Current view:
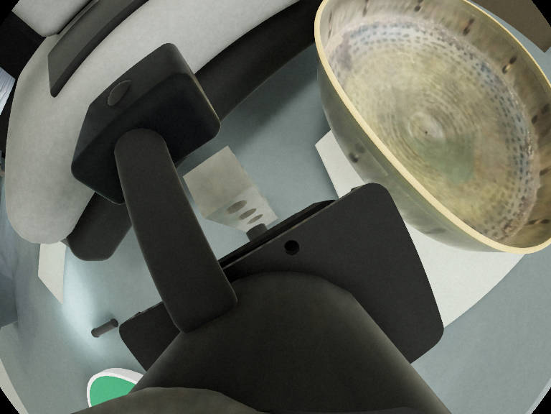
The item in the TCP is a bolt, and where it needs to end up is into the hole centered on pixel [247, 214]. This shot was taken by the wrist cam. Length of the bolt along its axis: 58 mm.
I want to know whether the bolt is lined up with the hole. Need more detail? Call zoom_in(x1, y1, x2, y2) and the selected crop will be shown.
zoom_in(200, 180, 300, 280)
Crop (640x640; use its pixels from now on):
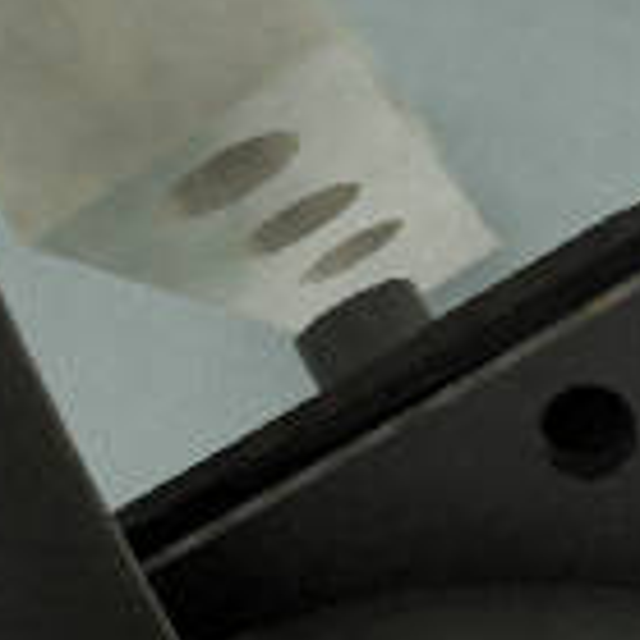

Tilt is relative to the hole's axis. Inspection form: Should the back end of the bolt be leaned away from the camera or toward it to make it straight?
The back end should be leaned 3.6° away from the camera.

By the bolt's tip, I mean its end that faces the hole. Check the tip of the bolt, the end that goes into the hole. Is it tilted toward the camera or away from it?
Away from it

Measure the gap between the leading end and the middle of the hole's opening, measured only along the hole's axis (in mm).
15.6 mm

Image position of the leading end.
x=351, y=314

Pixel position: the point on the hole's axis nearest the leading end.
x=364, y=326

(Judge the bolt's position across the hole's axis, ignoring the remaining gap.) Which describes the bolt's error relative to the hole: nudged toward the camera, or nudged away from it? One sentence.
It's nudged toward the camera.

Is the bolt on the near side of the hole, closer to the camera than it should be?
Yes

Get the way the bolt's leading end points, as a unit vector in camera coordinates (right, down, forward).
[-0.51, -0.82, 0.28]

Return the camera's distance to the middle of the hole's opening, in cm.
18.1 cm

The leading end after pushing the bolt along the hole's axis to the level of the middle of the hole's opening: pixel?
x=284, y=202

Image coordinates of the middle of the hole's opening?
x=300, y=221
